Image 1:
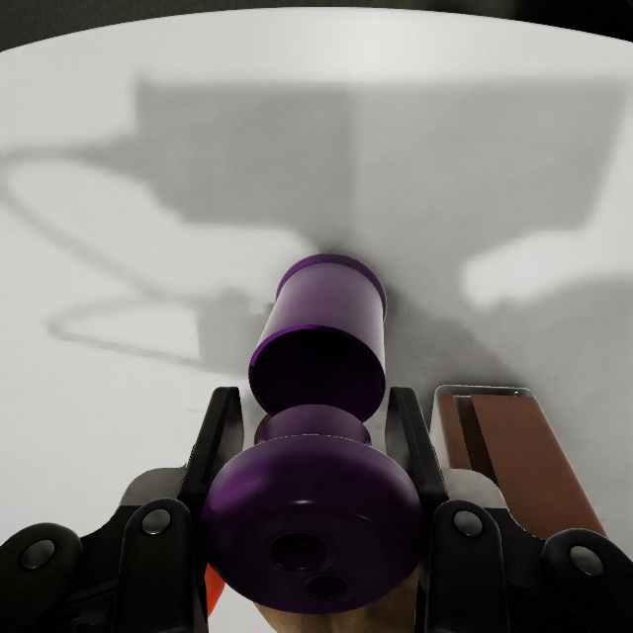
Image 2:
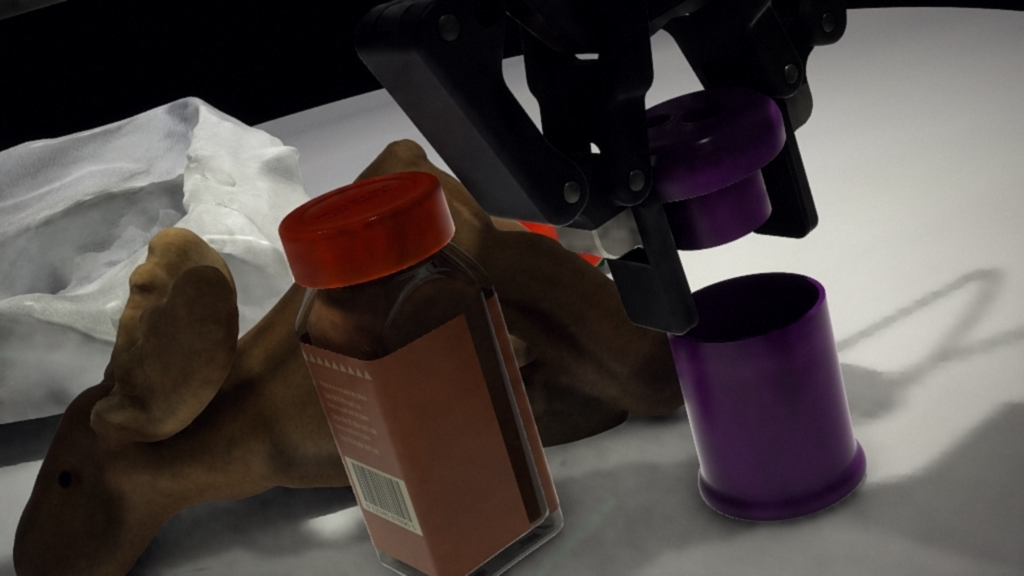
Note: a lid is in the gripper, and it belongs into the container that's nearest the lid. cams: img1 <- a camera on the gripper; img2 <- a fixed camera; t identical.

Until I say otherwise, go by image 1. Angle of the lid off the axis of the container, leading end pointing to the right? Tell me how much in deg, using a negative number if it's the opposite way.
-5.6
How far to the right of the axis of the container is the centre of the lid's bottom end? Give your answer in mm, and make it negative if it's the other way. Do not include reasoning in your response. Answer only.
2.8
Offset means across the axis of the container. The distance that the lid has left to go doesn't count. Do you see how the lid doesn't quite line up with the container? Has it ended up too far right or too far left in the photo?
It's ended up too far right.
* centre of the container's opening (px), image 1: (315, 383)
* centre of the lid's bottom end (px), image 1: (314, 447)
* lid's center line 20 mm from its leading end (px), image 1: (312, 519)
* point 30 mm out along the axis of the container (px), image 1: (301, 461)
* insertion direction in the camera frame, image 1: [0.12, -0.49, 0.86]
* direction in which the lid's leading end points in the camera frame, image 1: [0.02, -0.49, 0.87]
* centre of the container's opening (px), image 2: (743, 305)
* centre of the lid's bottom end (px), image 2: (715, 222)
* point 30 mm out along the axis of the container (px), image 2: (720, 200)
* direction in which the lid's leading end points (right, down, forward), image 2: [0.34, 0.86, 0.39]
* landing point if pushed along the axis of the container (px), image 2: (735, 309)
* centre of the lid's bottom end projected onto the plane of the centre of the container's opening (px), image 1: (324, 385)
